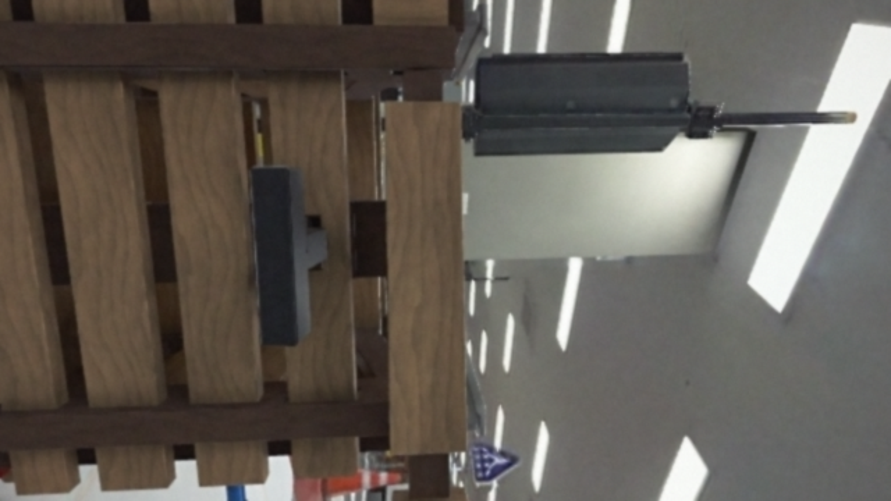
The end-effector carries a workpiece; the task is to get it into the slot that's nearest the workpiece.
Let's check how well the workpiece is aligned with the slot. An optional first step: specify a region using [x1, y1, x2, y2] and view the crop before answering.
[340, 30, 540, 230]
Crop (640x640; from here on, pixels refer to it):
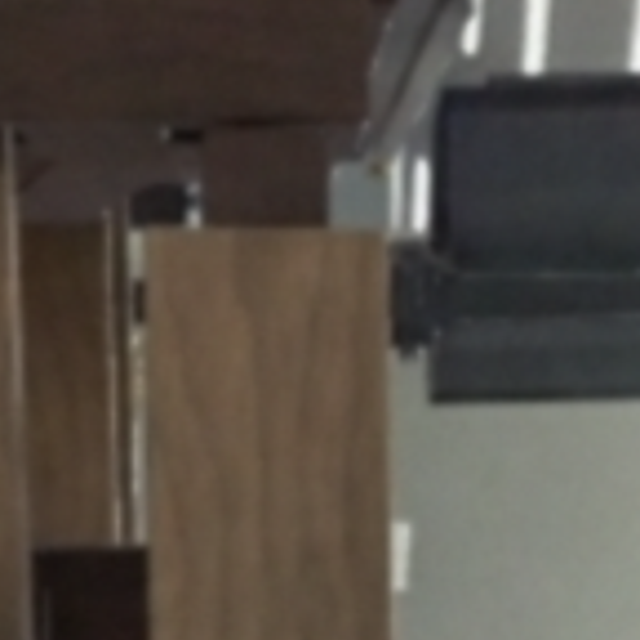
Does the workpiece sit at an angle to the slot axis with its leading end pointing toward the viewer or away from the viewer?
Away
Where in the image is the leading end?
(263, 133)
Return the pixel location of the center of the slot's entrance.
(243, 136)
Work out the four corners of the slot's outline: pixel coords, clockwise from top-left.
(166, 130), (320, 131), (316, 143), (169, 142)
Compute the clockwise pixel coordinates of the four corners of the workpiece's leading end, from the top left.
(201, 123), (325, 124), (322, 143), (202, 142)
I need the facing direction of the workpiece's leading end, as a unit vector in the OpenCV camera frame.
[-0.02, -1.00, 0.02]
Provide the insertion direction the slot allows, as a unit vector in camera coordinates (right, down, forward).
[-0.01, -0.99, -0.16]
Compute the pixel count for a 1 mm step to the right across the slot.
10.4
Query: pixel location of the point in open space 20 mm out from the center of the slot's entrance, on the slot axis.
(247, 350)
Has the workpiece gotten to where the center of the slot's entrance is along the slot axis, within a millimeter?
Yes
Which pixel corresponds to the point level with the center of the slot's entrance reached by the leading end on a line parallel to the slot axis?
(262, 125)
